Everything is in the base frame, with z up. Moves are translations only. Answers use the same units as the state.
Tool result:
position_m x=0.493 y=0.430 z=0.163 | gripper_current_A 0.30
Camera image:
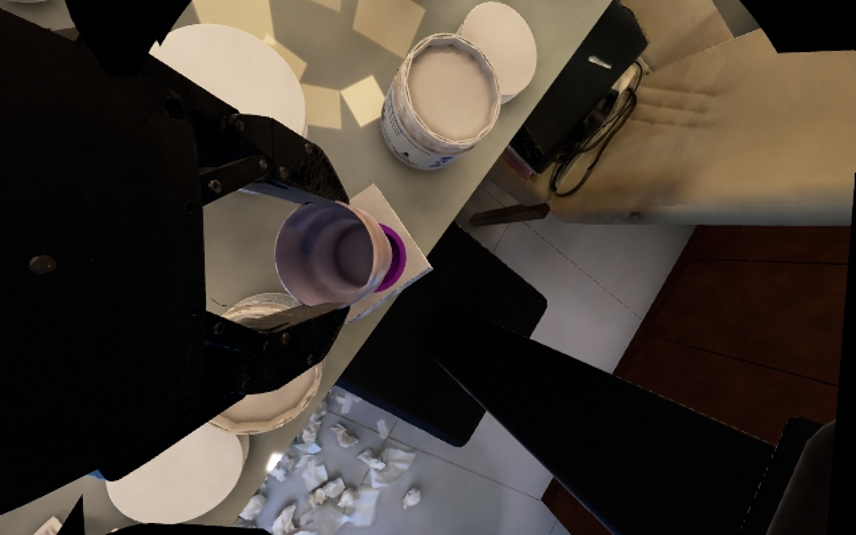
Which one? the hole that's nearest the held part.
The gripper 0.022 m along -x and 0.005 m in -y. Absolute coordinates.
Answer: x=0.471 y=0.425 z=0.163
